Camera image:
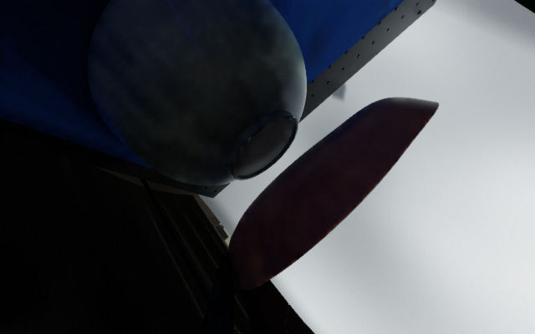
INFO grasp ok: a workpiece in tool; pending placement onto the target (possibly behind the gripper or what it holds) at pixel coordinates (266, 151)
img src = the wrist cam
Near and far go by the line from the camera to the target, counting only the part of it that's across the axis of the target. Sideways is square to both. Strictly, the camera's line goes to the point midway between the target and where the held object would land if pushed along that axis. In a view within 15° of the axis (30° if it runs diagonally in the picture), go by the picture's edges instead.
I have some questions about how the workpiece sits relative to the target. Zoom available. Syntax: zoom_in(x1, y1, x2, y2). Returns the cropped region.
zoom_in(220, 70, 450, 300)
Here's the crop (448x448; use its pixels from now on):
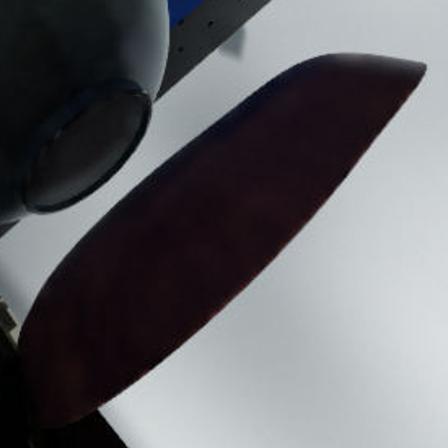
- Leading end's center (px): (146, 202)
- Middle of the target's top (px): (91, 158)
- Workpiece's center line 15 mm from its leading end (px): (178, 235)
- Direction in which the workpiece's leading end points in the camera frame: [-0.66, -0.72, 0.21]
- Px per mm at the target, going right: 2.9
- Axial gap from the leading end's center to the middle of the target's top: 23.4 mm
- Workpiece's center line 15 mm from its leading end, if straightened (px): (178, 235)
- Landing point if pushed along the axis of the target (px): (102, 155)

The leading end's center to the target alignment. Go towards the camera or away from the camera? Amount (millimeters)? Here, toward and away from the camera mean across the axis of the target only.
4.4 mm towards

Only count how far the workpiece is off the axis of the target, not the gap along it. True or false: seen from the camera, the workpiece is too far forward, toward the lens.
False

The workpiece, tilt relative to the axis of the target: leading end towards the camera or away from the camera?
Towards

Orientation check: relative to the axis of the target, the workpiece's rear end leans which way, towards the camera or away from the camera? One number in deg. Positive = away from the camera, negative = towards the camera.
+9
